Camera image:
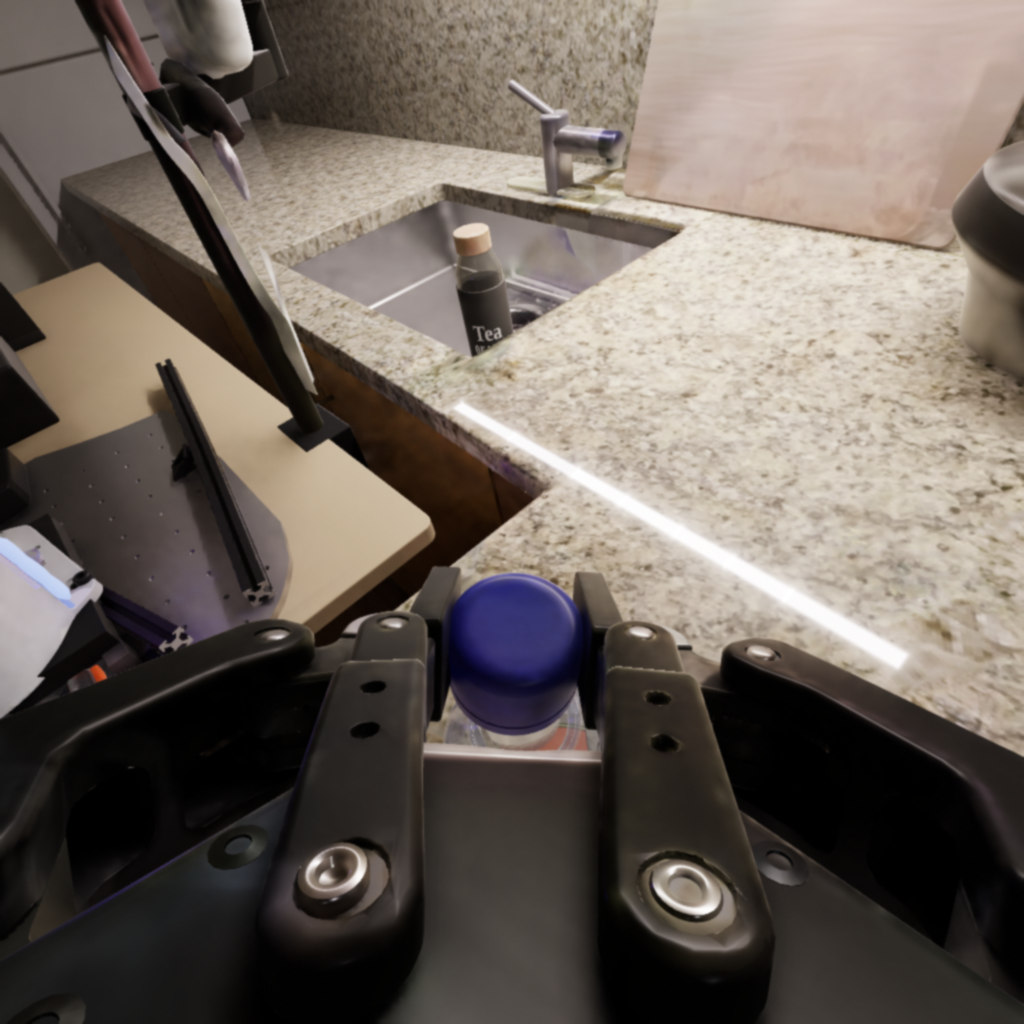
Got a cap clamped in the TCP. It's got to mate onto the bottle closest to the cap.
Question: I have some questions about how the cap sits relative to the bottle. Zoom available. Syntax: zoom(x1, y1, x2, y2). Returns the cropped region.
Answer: zoom(400, 600, 600, 800)
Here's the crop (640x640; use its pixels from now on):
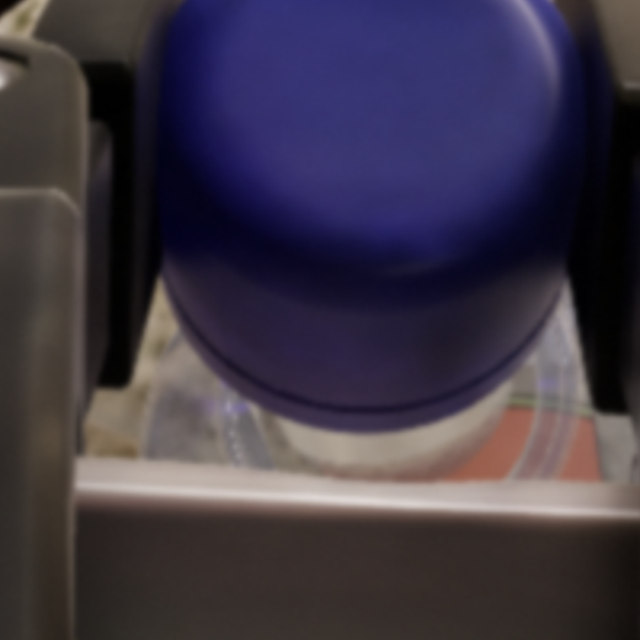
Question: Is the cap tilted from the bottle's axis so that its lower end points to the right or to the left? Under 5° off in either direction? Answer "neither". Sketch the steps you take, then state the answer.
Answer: Lower end at (363, 229)
20 mm back along its center line: (369, 90)
If it were straight, that would be at (320, 88)
The difference has a component of 46.8 px to the right
At about 14.78 px/mm, that's 46.8 / 14.78 = 3.2 mm
Its upper end leans asin(3.2 / 20) = 9° that way, so its lower end points to the left
=> Left
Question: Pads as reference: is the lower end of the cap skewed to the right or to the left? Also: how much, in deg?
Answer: 0°
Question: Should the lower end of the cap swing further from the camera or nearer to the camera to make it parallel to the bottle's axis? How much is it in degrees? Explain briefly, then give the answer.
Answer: Lower end at (363, 229)
20 mm back along its center line: (369, 90)
If it were straight, that would be at (320, 88)
The difference has a component of 14.3 px nearer to the camera
At about 12.59 px/mm, that's 14.3 / 12.59 = 1.1 mm
Its upper end leans asin(1.1 / 20) = 3° that way, so its lower end points further from the camera
=> 3° nearer
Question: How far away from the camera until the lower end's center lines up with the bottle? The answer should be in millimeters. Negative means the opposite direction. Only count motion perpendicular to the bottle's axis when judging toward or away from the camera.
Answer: 2.6
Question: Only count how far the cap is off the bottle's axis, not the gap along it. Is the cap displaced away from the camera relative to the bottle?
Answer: No
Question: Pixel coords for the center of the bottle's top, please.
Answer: (365, 286)
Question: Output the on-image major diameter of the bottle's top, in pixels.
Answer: 310
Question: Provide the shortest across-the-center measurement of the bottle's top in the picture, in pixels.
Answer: 283
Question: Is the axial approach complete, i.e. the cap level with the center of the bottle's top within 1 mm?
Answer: No
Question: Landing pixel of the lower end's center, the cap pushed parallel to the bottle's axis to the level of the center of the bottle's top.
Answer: (387, 310)
